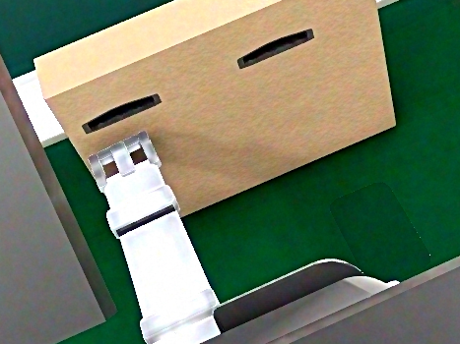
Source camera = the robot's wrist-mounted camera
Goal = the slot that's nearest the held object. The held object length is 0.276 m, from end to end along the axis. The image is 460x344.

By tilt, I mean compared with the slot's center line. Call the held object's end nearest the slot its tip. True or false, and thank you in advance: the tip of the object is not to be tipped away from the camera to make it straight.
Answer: True
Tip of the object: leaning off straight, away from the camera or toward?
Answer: Away
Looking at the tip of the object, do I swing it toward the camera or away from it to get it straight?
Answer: Toward
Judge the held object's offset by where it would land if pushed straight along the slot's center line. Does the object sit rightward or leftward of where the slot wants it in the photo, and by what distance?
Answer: Leftward, 4.2 mm
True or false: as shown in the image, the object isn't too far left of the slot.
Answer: False
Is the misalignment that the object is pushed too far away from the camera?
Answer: Yes
